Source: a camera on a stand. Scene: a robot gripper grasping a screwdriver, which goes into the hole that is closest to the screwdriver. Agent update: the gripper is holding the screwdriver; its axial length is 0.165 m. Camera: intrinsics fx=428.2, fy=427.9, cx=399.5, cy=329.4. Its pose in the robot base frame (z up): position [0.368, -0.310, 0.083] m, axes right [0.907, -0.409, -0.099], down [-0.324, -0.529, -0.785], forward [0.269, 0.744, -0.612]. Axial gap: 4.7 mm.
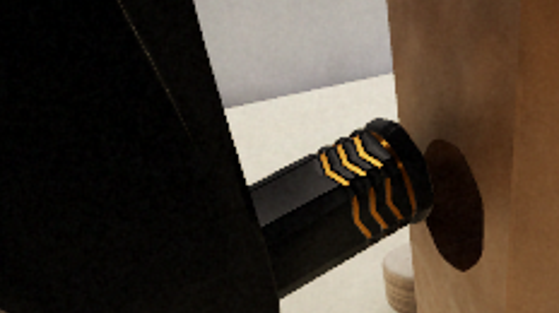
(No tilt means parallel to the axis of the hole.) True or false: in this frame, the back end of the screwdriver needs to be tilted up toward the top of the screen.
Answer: True
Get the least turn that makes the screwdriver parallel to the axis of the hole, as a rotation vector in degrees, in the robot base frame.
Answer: [0, 12, -7]
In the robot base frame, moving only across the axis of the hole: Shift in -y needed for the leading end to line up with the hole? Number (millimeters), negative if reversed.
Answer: 8
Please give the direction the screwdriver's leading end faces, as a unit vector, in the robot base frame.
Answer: [0.97, 0.12, 0.20]
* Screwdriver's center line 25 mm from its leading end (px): (286, 234)
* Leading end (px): (405, 168)
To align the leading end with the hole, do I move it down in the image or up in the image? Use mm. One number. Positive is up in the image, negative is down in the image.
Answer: -9
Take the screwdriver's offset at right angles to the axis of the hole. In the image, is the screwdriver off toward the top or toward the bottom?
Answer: Top
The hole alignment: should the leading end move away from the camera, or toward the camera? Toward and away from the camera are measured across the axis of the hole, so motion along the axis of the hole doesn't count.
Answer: Toward
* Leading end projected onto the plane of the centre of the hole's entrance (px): (427, 163)
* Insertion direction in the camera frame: [0.91, -0.32, 0.27]
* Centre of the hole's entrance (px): (448, 208)
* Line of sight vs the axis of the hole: 64°
